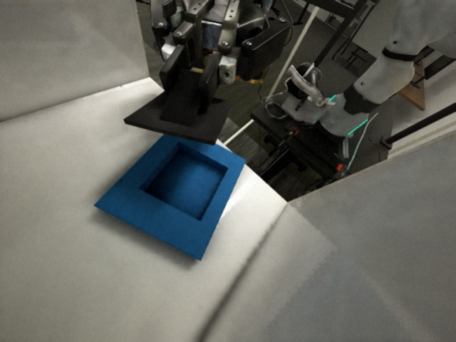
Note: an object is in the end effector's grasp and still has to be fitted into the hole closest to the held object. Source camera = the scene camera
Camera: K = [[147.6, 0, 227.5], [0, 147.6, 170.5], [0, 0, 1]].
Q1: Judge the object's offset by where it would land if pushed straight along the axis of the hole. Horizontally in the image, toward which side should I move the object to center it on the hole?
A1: The right.
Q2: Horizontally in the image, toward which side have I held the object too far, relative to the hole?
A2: The left.
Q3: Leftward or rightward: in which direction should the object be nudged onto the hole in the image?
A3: Rightward
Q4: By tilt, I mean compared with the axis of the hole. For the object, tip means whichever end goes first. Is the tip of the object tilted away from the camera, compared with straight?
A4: No
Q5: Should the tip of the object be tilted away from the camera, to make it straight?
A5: Yes
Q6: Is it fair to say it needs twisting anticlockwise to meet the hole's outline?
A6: No
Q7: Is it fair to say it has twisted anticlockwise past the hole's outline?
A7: Yes
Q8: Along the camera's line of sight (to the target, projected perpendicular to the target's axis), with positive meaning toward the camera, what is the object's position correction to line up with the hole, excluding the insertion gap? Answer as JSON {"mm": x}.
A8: {"mm": 33.5}
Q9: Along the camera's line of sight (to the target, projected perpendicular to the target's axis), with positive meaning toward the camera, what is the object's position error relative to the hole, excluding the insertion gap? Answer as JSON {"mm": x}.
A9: {"mm": -33.5}
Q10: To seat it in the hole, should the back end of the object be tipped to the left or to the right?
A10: right
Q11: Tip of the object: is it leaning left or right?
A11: Right.
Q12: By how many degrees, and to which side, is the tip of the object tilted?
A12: 7° to the right
